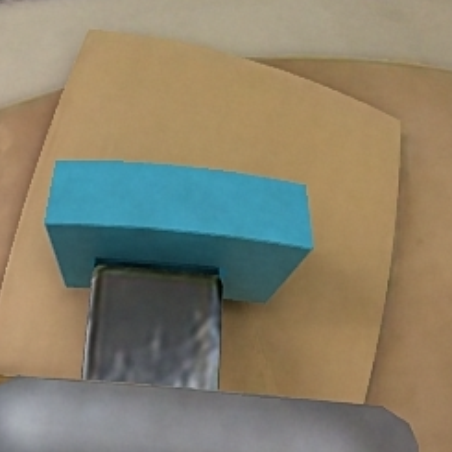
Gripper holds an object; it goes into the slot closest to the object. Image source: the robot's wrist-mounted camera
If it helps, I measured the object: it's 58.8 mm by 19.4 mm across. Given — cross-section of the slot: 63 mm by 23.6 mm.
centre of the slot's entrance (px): (158, 272)
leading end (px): (157, 275)
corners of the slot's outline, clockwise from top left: (89, 256), (229, 268), (218, 288), (93, 278)
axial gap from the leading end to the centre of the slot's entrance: 3.4 mm
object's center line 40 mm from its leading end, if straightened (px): (152, 358)
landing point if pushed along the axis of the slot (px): (157, 268)
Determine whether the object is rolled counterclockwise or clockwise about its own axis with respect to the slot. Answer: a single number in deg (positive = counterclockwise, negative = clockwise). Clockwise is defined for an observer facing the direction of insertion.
0
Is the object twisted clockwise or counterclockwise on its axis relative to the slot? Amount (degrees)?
0 degrees
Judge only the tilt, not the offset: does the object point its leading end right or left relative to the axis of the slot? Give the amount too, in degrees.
right, 1 degree
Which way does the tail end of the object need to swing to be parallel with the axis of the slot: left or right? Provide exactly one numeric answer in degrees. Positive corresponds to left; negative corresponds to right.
-1
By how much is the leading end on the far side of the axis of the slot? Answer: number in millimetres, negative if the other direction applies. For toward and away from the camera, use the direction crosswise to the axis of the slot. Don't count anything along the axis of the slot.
-3.9
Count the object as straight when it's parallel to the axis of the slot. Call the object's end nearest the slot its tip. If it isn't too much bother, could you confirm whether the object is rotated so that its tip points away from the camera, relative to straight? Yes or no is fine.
No
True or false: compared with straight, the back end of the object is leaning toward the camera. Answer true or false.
false
